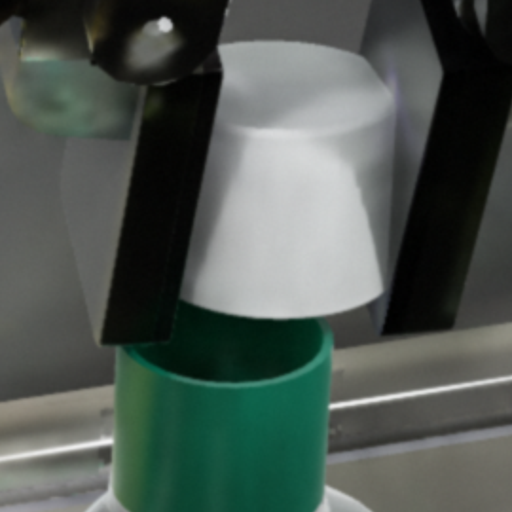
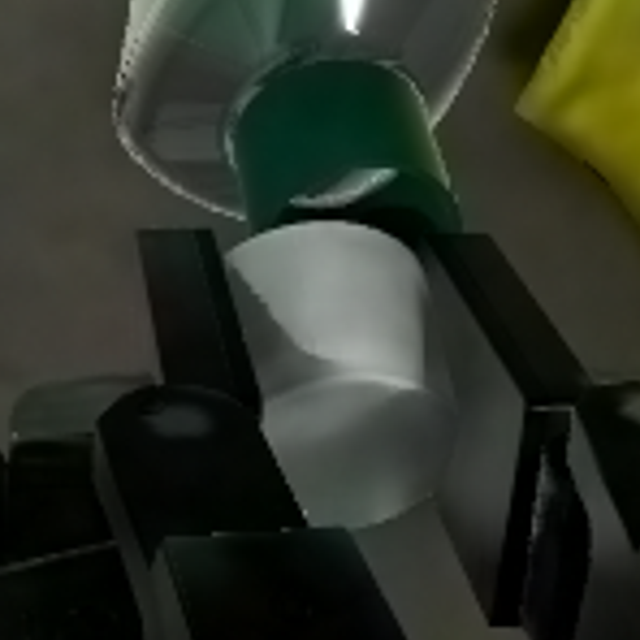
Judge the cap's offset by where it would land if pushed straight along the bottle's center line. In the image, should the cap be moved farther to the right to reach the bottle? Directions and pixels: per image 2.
Yes

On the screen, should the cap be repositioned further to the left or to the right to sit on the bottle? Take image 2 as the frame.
It should be repositioned further to the right.

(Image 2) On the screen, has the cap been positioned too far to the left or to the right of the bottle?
It has been positioned too far to the left.

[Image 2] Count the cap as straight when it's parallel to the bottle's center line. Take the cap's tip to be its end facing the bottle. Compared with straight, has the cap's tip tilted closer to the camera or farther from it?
Closer to the camera.

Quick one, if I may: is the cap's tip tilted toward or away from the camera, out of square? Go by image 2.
Toward

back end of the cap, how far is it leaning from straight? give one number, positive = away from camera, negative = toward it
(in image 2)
+4°

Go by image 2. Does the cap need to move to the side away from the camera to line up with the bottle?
No

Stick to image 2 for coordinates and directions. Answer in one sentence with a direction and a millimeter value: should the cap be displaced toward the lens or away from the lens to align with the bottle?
It should be displaced 2 mm toward the lens.

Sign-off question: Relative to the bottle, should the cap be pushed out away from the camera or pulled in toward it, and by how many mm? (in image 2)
In toward the camera, 2 mm

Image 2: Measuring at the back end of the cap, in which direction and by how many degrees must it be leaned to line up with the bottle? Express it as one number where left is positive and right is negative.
-2°

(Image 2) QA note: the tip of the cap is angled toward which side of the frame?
Right

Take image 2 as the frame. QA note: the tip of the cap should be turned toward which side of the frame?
Left
